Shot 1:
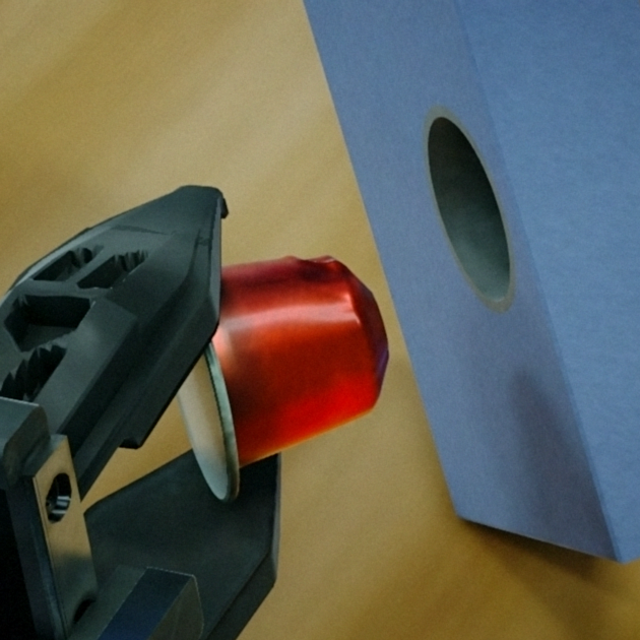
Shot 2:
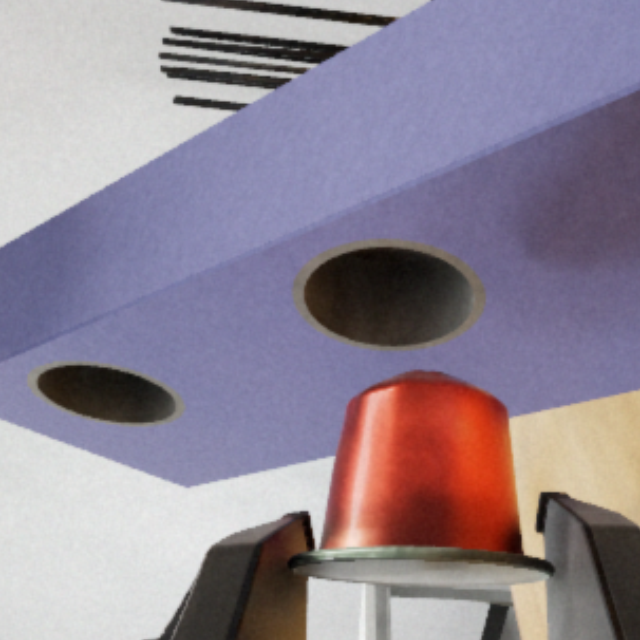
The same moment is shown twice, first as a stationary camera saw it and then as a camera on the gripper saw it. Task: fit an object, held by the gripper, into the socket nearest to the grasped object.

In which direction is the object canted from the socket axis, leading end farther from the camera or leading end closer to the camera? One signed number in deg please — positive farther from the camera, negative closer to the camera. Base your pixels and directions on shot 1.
-4.5

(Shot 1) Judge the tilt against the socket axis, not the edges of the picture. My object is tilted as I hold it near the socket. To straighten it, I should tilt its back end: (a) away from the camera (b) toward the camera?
b

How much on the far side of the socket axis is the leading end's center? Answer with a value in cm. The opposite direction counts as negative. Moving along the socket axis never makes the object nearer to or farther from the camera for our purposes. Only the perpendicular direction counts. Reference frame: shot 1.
-0.48

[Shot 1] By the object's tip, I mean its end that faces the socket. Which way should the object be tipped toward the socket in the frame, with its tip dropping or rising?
rising

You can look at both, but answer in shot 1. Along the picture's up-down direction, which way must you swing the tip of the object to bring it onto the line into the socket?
Upward

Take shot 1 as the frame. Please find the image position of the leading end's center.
(377, 326)

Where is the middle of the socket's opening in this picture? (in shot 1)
(468, 209)

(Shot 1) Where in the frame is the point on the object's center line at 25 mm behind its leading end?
(206, 371)

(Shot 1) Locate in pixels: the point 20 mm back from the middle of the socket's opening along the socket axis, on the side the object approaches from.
(339, 252)

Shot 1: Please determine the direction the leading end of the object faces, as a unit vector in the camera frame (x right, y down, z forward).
[0.95, -0.25, 0.17]

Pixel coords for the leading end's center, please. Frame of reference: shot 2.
(425, 384)

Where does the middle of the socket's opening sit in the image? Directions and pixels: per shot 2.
(389, 302)

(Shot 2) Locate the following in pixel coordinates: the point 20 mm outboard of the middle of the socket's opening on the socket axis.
(386, 418)

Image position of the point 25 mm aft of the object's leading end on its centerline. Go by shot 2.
(421, 558)

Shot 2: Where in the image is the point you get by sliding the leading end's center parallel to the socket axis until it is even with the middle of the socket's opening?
(427, 260)

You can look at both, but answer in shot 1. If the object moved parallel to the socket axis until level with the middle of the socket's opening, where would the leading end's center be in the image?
(504, 283)
